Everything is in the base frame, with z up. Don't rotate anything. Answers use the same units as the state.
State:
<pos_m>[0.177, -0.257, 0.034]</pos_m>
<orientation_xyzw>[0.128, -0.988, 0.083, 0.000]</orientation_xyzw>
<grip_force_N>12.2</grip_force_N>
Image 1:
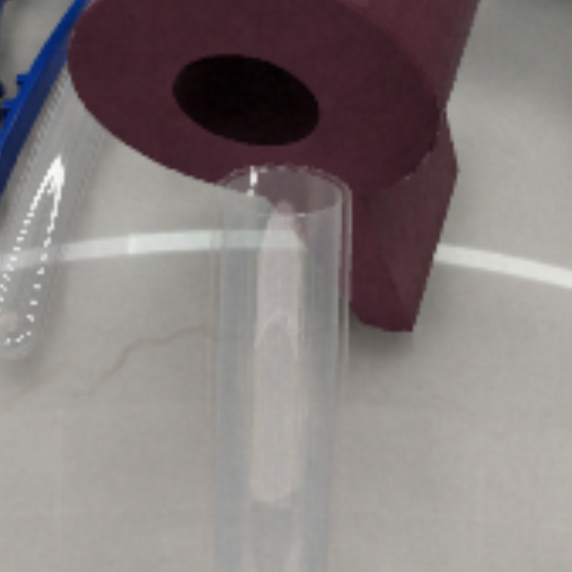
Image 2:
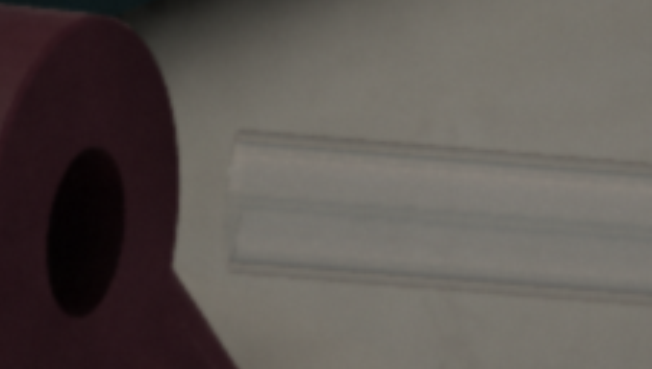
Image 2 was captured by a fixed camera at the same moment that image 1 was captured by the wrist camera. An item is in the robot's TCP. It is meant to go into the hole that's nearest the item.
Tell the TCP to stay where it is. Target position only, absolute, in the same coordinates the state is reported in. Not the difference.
[0.177, -0.257, 0.034]
